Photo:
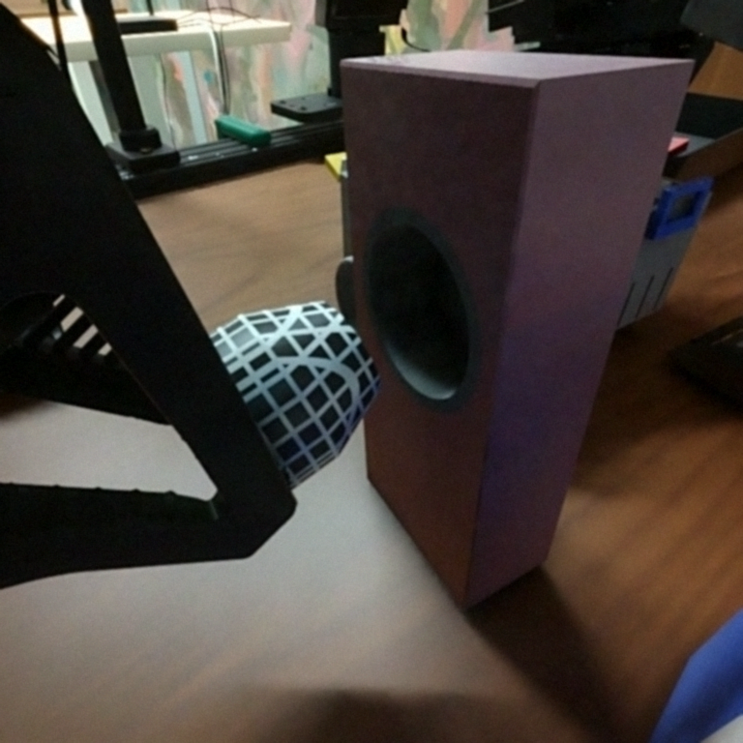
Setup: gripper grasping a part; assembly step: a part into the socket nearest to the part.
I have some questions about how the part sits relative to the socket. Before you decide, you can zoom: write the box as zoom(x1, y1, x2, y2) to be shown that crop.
zoom(200, 110, 600, 510)
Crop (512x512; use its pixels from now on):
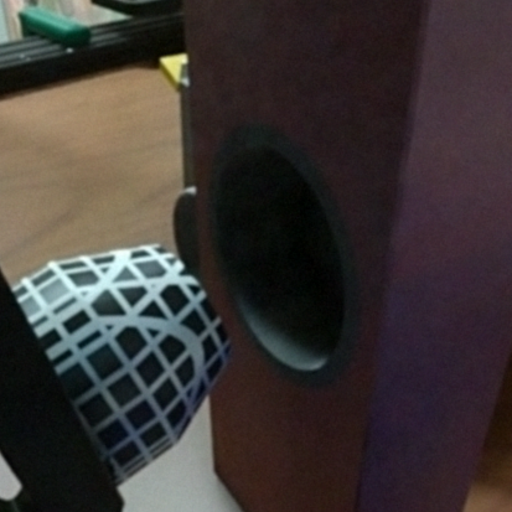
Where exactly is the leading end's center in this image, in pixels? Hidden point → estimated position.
(191, 302)
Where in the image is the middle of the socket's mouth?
(271, 261)
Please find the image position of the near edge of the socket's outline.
(334, 239)
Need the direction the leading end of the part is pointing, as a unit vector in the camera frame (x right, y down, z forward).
[0.80, -0.56, 0.22]
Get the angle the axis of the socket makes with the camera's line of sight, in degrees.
61°
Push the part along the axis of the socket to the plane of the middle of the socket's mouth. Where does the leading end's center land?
(275, 274)
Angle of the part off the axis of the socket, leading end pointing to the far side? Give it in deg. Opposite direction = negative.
-8
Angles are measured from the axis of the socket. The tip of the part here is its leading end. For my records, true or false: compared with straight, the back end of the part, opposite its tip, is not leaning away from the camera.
False
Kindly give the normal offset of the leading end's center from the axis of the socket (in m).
0.0025 m
